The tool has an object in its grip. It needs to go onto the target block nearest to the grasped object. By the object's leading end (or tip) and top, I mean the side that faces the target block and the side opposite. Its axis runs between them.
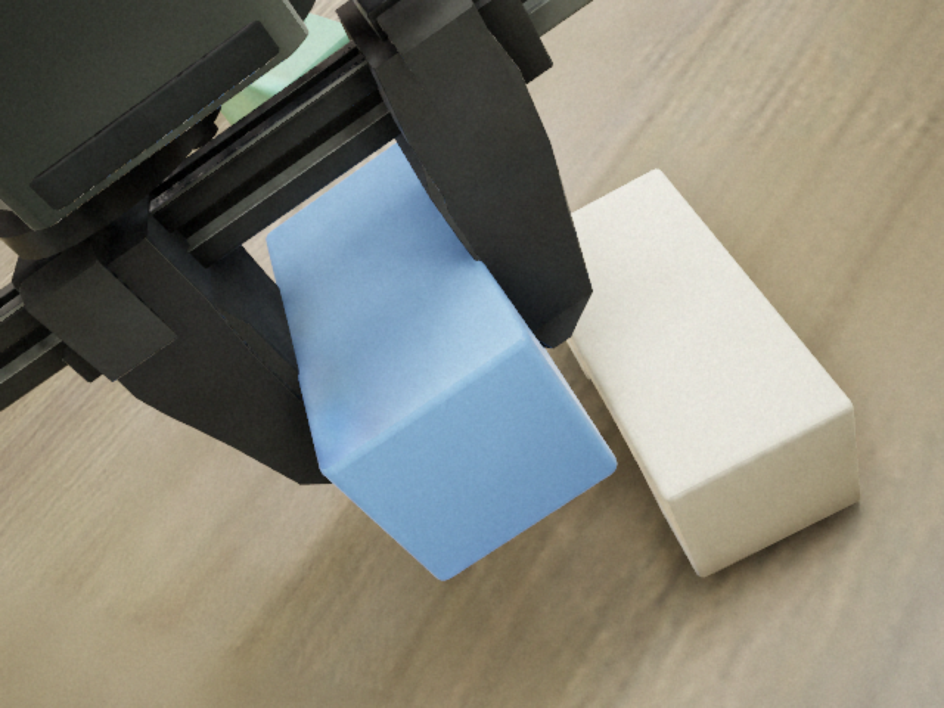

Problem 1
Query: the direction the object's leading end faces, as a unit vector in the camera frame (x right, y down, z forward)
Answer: [0.48, 0.62, 0.62]

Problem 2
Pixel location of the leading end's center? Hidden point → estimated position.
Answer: (466, 394)

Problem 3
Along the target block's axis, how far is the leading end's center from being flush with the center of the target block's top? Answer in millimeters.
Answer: 6.6 mm

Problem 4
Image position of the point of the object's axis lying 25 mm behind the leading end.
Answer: (379, 288)

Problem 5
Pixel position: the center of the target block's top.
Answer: (660, 309)

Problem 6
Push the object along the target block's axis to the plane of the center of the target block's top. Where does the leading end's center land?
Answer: (481, 416)

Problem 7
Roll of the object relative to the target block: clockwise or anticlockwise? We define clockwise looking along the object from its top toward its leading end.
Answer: anticlockwise

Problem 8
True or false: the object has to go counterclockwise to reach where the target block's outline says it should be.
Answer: False.

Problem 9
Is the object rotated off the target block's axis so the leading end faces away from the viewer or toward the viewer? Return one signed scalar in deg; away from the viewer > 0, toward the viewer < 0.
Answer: -9

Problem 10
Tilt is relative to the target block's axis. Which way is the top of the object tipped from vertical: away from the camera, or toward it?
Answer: away

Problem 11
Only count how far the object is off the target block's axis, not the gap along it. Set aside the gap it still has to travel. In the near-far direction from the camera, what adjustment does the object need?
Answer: Move it farther from the camera.

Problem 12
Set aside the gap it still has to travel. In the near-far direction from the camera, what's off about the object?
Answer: It's too near the camera.

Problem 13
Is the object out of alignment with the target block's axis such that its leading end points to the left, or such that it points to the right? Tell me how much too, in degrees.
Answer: right, 6 deg

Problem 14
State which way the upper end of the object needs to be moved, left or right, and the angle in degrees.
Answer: Right, 6 degrees
